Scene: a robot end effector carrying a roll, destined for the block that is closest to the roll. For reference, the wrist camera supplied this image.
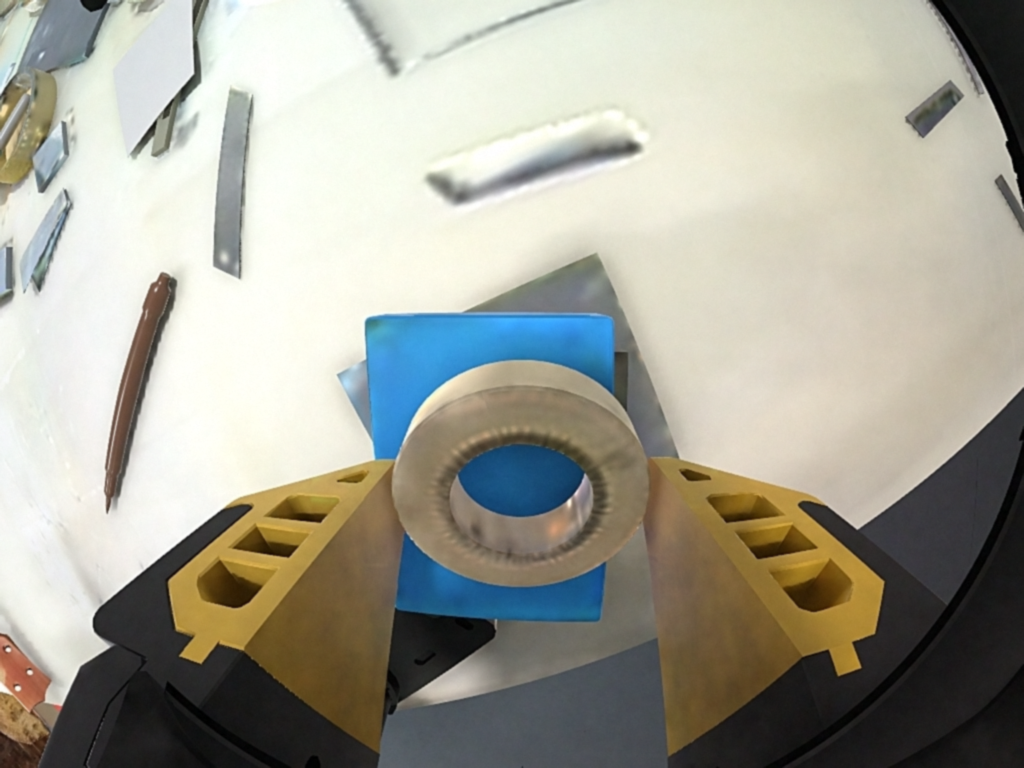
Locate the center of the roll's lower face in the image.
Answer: (521, 468)
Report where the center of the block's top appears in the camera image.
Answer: (494, 494)
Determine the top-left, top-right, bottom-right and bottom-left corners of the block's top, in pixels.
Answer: (362, 318), (621, 314), (601, 621), (396, 621)
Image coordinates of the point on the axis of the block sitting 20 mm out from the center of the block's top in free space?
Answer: (491, 529)
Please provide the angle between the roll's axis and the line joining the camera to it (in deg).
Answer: 35.9°
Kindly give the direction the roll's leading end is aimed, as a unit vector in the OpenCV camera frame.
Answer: [0.01, -0.43, 0.91]
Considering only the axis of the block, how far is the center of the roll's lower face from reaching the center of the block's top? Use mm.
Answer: 19.4 mm
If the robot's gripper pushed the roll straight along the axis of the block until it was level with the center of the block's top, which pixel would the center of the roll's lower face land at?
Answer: (519, 442)
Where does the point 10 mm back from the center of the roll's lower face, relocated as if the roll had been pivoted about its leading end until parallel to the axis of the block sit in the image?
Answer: (521, 486)
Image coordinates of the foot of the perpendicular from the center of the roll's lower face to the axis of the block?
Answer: (491, 528)
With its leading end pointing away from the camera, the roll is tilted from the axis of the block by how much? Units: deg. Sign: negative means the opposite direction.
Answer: -14.0
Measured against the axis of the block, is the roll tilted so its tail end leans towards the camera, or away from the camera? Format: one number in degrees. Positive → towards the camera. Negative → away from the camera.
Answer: -14.0
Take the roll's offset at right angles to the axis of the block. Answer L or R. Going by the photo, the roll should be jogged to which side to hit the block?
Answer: L
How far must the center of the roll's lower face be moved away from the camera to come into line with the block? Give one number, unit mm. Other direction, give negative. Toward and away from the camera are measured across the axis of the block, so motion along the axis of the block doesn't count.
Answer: 15.9
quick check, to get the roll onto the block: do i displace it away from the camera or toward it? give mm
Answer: away from the camera, 15.9 mm
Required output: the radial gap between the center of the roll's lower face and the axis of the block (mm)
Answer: 17.1 mm
